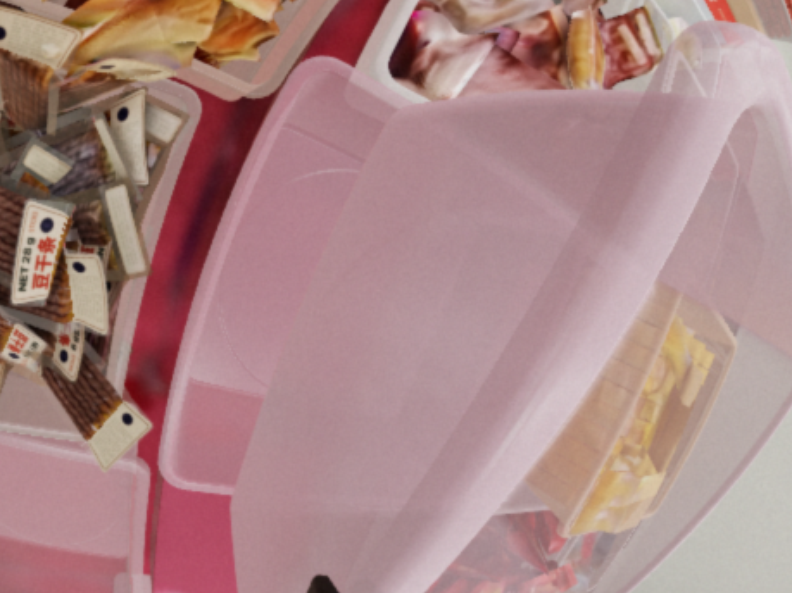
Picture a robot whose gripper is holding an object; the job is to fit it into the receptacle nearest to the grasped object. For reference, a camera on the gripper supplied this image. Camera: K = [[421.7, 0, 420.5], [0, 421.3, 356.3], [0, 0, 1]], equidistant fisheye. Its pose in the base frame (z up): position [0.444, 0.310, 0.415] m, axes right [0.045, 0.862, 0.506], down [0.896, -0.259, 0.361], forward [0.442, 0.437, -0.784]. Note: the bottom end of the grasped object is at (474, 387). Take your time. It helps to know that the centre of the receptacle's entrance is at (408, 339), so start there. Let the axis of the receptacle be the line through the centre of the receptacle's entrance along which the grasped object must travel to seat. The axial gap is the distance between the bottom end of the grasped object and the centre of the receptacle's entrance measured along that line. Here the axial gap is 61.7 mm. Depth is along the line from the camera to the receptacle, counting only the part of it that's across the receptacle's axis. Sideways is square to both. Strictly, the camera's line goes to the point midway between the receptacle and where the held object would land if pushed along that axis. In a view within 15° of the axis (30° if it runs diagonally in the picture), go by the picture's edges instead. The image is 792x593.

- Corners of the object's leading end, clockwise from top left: (400, 95), (659, 283), (499, 507), (228, 510)
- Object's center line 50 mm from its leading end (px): (516, 438)
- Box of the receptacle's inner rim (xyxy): [167, 63, 584, 499]
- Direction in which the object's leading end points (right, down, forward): [-0.41, -0.54, 0.73]
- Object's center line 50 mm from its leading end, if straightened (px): (526, 423)
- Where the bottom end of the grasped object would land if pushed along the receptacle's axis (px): (425, 353)
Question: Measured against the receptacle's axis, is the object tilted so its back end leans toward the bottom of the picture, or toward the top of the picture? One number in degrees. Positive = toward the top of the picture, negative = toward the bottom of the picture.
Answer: -12
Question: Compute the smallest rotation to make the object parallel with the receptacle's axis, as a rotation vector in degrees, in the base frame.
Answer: [-6, -11, 0]
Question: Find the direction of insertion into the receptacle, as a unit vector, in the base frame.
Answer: [0.00, 0.00, -1.00]
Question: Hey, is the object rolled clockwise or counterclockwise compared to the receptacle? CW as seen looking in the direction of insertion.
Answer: Counterclockwise
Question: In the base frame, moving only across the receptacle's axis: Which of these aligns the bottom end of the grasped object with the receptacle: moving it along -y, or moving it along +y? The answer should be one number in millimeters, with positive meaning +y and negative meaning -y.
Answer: -13.7
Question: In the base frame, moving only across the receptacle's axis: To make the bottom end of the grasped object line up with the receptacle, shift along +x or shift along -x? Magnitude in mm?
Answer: -x, 15.2 mm
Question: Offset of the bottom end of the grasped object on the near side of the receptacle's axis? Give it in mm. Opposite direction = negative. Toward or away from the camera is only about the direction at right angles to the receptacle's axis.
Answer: -20.4
